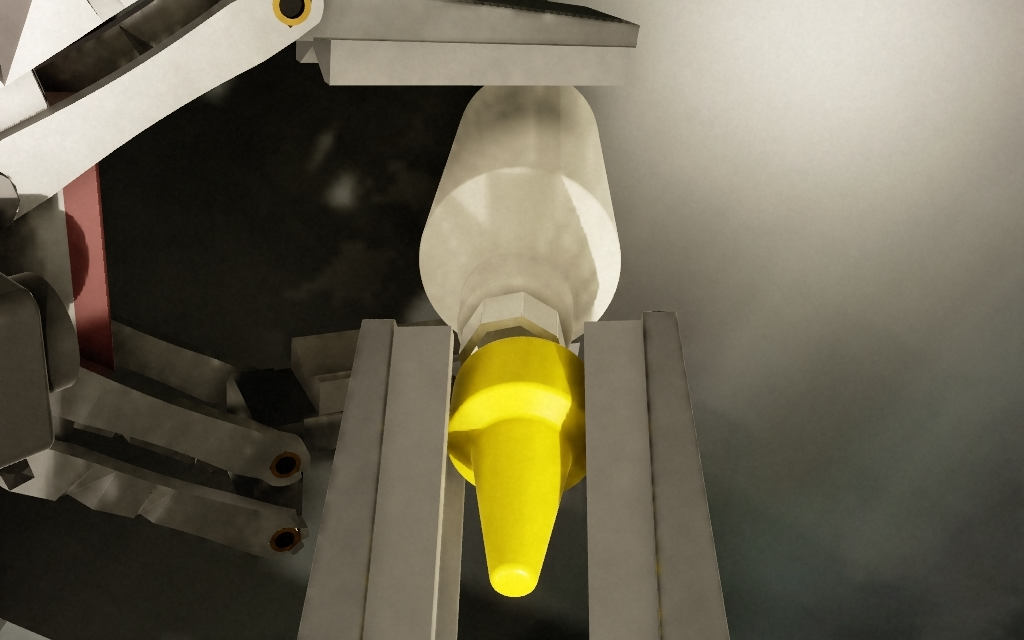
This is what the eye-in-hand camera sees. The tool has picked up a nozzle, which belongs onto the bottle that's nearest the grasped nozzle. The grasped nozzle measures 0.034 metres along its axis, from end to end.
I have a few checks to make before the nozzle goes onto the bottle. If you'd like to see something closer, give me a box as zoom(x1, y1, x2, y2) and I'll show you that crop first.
zoom(320, 170, 790, 640)
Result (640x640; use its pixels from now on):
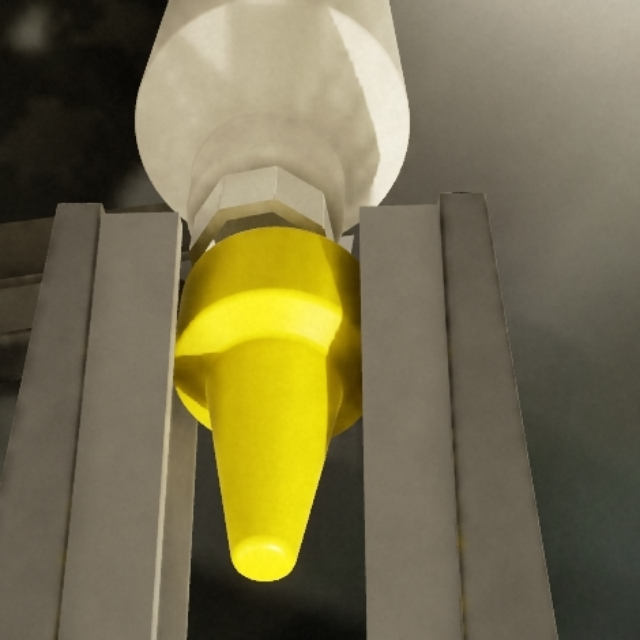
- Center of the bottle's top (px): [261, 264]
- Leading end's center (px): [279, 303]
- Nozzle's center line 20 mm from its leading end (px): [270, 441]
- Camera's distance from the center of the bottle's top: 13.2 cm
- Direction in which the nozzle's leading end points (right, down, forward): [0.05, -0.55, 0.83]
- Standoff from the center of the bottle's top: 3.7 mm
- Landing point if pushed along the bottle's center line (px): [280, 284]
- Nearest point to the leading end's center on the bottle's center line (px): [260, 282]
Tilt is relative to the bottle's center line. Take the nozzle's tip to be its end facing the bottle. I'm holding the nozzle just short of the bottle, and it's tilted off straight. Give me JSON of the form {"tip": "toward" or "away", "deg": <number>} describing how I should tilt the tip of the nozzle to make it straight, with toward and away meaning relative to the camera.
{"tip": "away", "deg": 7}
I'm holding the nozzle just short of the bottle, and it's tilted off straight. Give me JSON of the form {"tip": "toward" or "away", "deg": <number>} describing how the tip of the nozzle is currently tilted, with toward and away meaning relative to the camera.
{"tip": "toward", "deg": 7}
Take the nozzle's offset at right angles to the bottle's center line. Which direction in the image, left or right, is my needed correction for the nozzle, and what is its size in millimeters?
Left, 2.0 mm
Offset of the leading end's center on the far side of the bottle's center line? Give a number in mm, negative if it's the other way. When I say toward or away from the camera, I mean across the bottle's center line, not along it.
2.3
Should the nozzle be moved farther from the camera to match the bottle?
No
